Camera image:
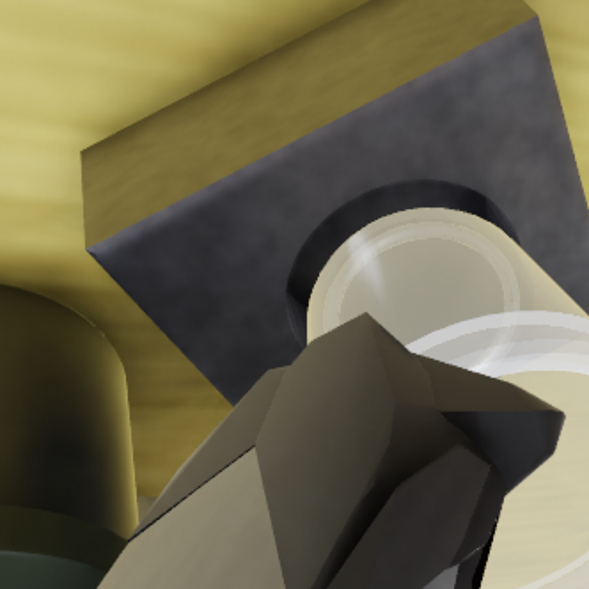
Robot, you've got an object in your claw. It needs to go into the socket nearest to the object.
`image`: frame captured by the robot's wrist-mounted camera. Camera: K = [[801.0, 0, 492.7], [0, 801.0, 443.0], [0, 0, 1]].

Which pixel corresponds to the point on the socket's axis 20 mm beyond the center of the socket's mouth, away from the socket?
(439, 355)

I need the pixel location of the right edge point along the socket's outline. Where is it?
(519, 240)

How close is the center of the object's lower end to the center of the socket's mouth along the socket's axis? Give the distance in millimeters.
7.5 mm

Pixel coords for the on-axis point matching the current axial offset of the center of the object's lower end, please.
(420, 314)

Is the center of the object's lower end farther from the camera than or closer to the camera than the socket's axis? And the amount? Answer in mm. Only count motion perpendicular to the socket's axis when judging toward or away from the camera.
closer, 0.5 mm

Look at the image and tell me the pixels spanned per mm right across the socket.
5.0

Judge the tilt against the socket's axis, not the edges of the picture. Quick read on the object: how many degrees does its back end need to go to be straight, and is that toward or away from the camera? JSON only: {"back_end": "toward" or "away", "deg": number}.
{"back_end": "away", "deg": 8}

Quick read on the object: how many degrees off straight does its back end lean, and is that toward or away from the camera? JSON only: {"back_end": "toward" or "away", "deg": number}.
{"back_end": "toward", "deg": 8}

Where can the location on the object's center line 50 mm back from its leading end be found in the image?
(496, 480)

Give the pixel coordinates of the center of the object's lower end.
(422, 312)

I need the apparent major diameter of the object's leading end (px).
224 px

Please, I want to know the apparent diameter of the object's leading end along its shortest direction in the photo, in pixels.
192 px

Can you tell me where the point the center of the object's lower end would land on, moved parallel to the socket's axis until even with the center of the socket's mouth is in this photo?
(411, 289)

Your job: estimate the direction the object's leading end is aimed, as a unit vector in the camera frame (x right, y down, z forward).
[-0.29, -0.62, 0.73]

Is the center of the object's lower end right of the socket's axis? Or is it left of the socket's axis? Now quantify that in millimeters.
right, 0.6 mm

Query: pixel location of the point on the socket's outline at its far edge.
(446, 369)

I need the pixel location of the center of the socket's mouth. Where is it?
(409, 292)

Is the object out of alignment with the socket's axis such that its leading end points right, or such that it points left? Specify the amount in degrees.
right, 1°

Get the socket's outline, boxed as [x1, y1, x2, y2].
[286, 179, 522, 384]

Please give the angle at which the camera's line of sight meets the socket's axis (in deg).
39°
